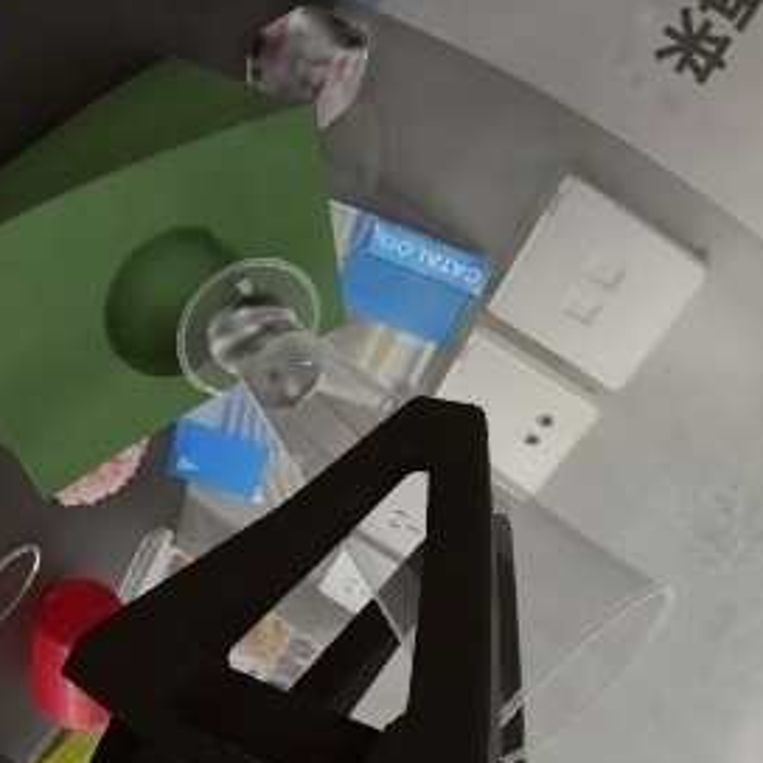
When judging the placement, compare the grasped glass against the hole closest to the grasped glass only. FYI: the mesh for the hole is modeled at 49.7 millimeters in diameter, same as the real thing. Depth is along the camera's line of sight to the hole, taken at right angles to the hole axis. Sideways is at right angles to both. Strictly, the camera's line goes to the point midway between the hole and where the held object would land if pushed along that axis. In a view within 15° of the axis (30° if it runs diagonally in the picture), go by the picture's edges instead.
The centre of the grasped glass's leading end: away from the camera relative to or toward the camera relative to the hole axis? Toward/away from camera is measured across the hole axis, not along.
away

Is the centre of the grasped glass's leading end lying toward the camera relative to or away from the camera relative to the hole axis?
away

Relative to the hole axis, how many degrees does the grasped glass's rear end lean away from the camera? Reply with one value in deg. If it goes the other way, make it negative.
-4

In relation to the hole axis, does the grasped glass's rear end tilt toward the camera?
yes

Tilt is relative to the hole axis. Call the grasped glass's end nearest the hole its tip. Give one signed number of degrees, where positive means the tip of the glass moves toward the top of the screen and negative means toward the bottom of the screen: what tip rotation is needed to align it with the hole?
-8

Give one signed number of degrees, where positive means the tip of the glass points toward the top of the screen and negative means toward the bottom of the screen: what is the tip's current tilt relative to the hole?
8

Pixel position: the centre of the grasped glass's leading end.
(250, 330)

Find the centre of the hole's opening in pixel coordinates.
(179, 304)

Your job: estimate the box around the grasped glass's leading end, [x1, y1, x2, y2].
[176, 256, 318, 396]

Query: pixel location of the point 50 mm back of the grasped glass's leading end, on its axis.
(329, 416)

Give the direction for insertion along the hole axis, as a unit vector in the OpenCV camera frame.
[-0.66, -0.49, 0.57]

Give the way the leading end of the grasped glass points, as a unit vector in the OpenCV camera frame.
[-0.54, -0.58, 0.61]

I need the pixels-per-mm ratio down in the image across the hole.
3.2

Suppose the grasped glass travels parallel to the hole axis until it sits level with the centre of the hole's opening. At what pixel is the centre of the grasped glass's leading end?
(222, 311)

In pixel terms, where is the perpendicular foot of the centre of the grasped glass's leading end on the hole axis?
(205, 323)
